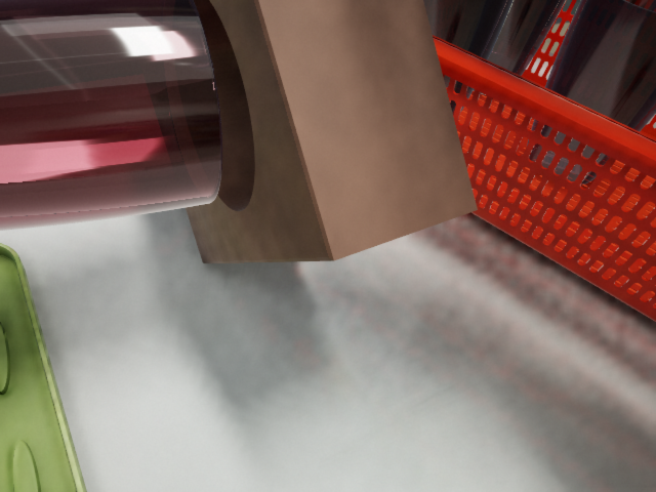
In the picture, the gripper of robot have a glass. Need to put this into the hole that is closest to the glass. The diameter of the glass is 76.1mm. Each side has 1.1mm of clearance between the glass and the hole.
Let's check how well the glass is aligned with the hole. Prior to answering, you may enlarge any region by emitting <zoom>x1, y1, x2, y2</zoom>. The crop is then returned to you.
<zoom>0, 0, 370, 370</zoom>
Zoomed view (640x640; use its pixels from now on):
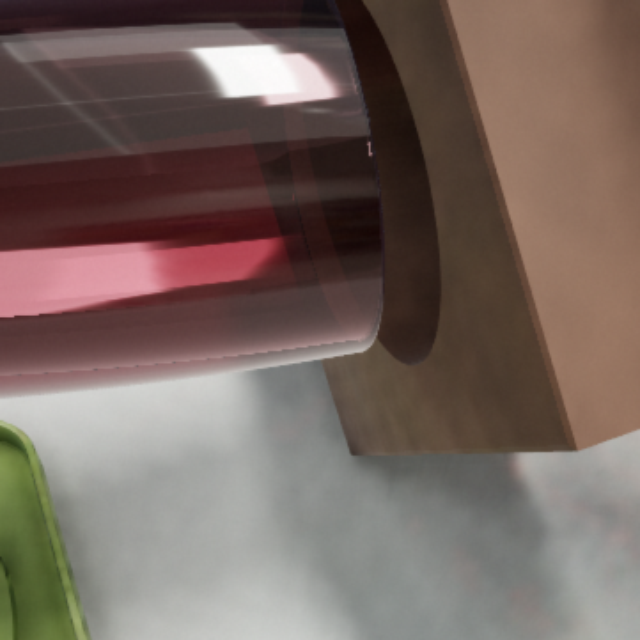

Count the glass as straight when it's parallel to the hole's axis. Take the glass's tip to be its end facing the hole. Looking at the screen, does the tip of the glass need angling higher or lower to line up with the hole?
Higher

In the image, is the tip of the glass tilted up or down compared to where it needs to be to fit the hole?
down

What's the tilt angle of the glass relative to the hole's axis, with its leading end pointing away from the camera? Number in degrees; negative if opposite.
-1.3
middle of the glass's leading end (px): x=326, y=170
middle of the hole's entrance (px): x=362, y=184
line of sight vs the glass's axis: 76.9 degrees
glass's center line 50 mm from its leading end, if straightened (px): x=59, y=215
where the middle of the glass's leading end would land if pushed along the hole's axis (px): x=354, y=165
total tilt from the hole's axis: 4.7 degrees
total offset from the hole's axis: 4.8 mm
